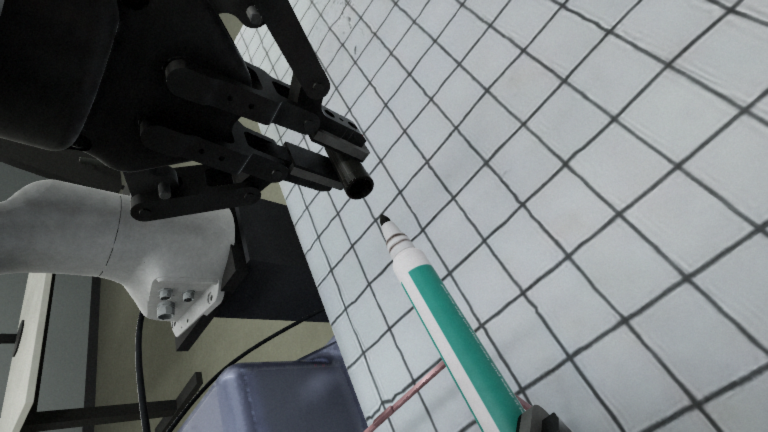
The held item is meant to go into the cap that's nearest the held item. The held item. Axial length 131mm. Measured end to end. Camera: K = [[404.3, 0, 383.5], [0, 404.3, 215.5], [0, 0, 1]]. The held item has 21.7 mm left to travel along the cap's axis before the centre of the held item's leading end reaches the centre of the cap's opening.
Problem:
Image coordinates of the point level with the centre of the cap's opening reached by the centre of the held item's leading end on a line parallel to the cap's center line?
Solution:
(365, 188)
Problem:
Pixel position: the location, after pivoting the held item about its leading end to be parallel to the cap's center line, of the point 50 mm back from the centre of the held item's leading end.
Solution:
(426, 292)
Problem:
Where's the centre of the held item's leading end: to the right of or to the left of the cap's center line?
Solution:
right
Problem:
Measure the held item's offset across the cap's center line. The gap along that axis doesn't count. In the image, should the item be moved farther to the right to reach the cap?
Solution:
No
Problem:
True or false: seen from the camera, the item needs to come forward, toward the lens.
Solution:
True
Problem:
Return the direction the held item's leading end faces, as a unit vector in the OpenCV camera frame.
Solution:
[-0.40, -0.67, 0.62]
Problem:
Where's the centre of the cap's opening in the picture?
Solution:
(360, 188)
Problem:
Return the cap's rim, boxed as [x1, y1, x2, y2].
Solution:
[349, 179, 371, 197]
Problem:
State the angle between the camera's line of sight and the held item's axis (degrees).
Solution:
51.2°
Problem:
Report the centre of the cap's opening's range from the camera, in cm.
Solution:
21.8 cm
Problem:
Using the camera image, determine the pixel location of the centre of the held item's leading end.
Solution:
(381, 215)
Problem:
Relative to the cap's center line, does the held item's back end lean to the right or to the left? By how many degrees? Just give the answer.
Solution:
right, 0.1°
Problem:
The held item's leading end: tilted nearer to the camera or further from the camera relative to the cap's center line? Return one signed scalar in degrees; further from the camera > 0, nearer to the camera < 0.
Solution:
-1.1
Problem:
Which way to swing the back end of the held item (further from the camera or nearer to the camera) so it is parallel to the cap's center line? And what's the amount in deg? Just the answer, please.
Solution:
nearer, 1.1°
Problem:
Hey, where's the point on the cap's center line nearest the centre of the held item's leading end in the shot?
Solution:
(375, 215)
